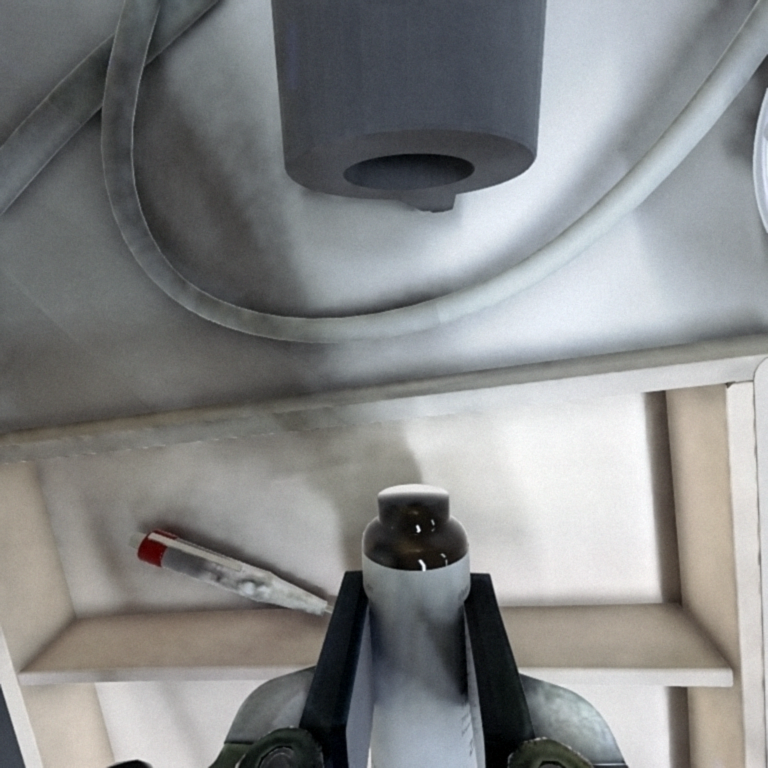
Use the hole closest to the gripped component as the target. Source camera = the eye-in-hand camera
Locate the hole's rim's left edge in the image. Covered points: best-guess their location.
(343, 177)
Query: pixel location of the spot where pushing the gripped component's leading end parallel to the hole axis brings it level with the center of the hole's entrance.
(409, 163)
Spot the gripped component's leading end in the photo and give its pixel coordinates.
(413, 495)
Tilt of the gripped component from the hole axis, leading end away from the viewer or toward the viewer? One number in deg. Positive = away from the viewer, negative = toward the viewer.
12
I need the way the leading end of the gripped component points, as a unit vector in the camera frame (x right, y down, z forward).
[-0.04, -1.00, -0.05]
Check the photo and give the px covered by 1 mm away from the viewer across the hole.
1.4
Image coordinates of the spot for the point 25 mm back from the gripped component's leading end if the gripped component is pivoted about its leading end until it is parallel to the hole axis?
(413, 588)
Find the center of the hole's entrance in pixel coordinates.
(408, 174)
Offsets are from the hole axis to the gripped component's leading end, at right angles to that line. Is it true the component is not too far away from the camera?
Yes
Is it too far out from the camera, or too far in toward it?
Too far in toward the camera, 7 mm.
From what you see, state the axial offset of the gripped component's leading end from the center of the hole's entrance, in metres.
0.067
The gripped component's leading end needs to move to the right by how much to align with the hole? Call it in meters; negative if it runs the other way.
0.000
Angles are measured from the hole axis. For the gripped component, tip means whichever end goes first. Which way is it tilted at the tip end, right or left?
left
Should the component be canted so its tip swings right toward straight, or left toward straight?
Right
